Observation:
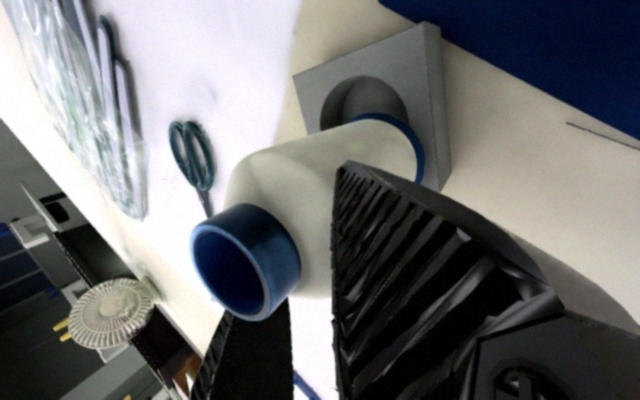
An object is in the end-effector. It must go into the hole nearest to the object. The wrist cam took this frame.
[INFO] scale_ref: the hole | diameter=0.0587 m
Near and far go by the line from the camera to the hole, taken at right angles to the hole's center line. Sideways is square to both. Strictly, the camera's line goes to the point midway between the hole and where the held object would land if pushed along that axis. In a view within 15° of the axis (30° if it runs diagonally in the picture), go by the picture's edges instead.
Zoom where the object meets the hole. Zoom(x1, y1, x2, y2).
zoom(130, 0, 520, 390)
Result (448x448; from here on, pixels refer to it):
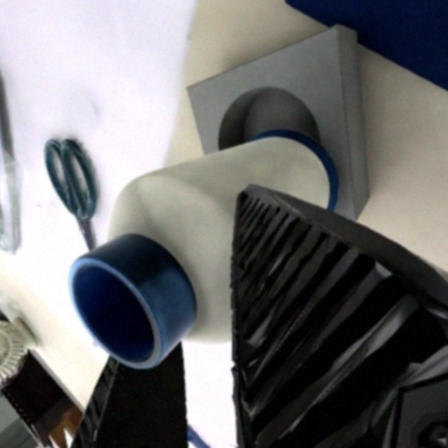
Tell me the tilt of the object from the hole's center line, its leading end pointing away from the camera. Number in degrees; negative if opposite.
6.4
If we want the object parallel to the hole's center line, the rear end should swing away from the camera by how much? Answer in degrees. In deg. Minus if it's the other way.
6.4
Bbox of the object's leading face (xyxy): [230, 128, 338, 238]
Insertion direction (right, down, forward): [0.57, -0.41, 0.71]
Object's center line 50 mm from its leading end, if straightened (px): [227, 225]
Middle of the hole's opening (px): [264, 148]
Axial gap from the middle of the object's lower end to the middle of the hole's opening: 0.0050 m
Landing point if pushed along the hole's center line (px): [283, 184]
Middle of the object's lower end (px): [279, 187]
